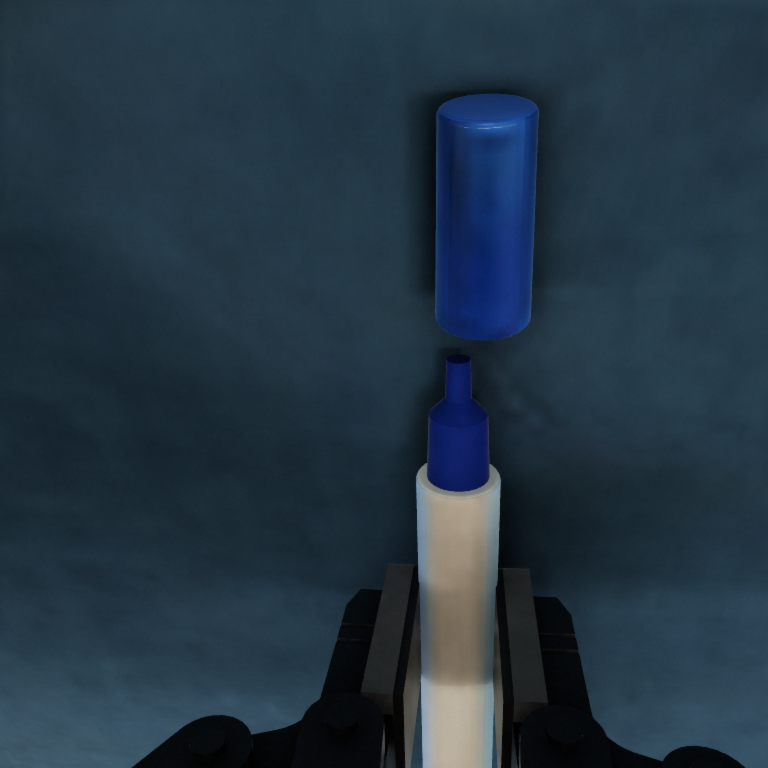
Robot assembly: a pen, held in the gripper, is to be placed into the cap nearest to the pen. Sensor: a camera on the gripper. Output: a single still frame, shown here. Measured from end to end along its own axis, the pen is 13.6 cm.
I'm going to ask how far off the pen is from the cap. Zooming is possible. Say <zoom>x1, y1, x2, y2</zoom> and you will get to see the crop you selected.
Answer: <zoom>290, 240, 640, 590</zoom>
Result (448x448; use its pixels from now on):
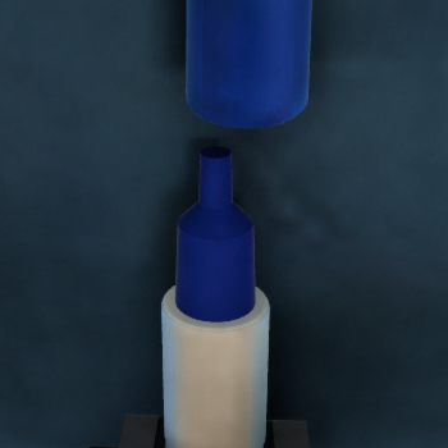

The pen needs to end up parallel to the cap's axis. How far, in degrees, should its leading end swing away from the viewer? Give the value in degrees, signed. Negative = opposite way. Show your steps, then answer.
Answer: Leading end at (215, 152)
30 mm back along its center line: (215, 349)
If it were straight, that would be at (215, 322)
The difference has a component of 29.6 px toward the viewer
At about 4.98 px/mm, that's 29.6 / 4.98 = 5.9 mm
Its back end leans asin(5.9 / 30) = 11° that way, so its leading end points away from the viewer
Final answer: -11

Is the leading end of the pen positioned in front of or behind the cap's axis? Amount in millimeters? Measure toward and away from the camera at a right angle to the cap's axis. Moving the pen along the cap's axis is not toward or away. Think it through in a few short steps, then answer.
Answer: Leading end at (215, 152), cap at (246, 96)
Gap along the axis ≈ 10.8 mm
Pushed straight in, it lands at (215, 78)
Its miss has a component of 18.6 px away from the viewer
Scale that way ≈ 4.24 px/mm
Offset = 18.6 / 4.24 = 4.4 mm
Final answer: 4.4 mm behind
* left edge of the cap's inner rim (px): (190, 96)
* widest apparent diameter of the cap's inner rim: 113 px
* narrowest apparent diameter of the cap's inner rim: 57 px
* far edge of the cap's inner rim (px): (246, 69)
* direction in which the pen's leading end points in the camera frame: [-0.04, -0.91, -0.41]
